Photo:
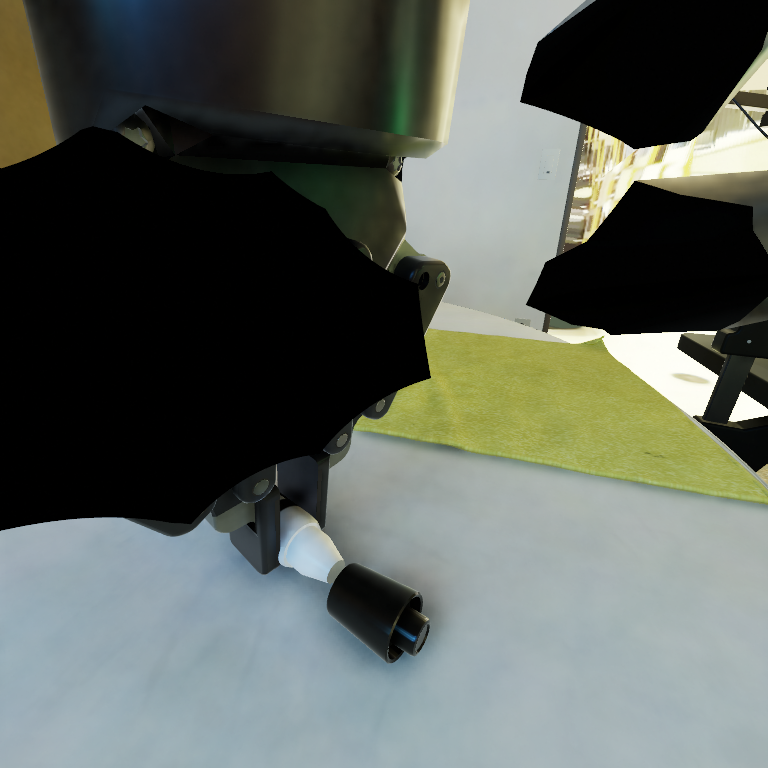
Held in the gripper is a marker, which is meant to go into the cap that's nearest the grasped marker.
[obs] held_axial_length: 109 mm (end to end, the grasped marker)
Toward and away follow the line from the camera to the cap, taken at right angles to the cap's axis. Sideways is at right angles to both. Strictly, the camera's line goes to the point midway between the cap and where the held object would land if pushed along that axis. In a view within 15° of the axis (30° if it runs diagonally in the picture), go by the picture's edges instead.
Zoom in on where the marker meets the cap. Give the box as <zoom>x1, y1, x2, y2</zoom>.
<zoom>210, 510, 370, 670</zoom>
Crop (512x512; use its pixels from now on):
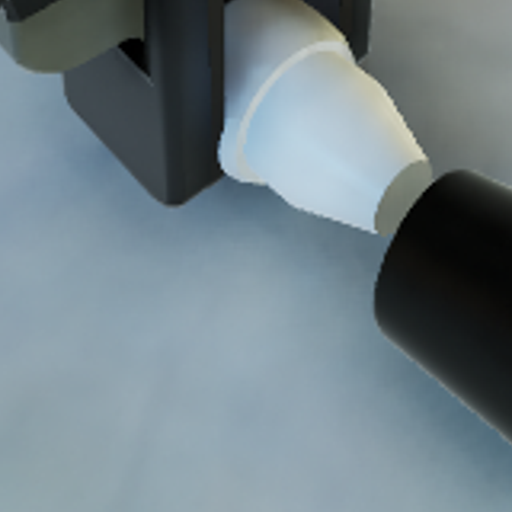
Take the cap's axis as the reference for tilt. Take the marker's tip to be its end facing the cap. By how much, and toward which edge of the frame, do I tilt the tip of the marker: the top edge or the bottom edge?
5.9° toward the top edge
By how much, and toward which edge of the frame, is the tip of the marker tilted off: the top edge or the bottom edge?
5.9° toward the bottom edge
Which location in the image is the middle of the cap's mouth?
(429, 250)
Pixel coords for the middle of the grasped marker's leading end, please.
(403, 197)
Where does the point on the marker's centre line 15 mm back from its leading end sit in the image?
(305, 118)
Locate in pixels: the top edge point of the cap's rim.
(467, 177)
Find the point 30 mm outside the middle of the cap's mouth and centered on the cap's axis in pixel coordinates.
(217, 114)
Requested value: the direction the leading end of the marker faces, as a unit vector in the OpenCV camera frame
[0.76, 0.30, -0.57]
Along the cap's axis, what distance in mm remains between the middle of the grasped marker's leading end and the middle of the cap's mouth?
5.5 mm
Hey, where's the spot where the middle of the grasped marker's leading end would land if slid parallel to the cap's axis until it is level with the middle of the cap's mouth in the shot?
(445, 223)
